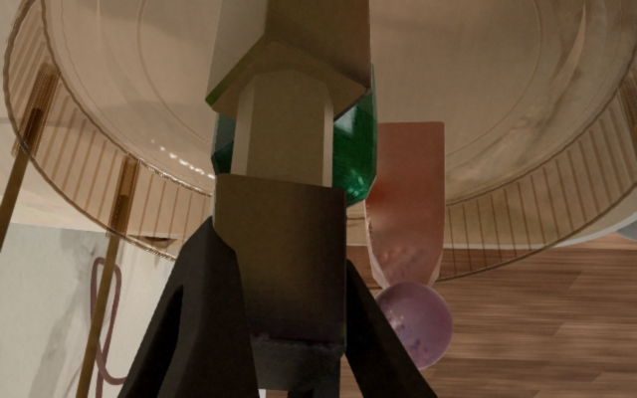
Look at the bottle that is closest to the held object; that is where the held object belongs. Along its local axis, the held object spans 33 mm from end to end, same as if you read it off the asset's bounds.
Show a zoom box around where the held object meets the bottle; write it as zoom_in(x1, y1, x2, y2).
zoom_in(110, 88, 420, 398)
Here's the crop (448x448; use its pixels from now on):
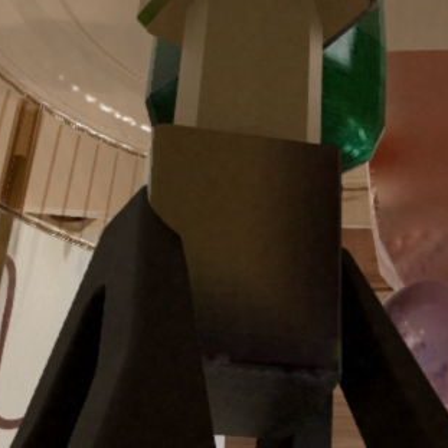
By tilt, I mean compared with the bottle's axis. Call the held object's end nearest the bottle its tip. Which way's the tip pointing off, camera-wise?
Away from the camera.
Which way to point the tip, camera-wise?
Toward the camera.
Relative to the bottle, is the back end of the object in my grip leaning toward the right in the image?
Yes
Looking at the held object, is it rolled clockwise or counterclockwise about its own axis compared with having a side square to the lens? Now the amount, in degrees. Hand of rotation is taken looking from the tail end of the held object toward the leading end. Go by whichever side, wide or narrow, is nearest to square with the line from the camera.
9.0 deg clockwise
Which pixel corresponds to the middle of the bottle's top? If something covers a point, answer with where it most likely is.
(245, 165)
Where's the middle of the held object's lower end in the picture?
(231, 193)
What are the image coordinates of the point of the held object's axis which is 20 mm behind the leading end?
(226, 311)
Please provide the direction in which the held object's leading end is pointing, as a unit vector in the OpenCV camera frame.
[-0.01, -0.81, 0.58]
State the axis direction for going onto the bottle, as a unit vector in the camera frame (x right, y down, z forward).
[0.03, -0.85, 0.52]
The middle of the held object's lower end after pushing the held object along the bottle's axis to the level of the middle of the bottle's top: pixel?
(233, 164)
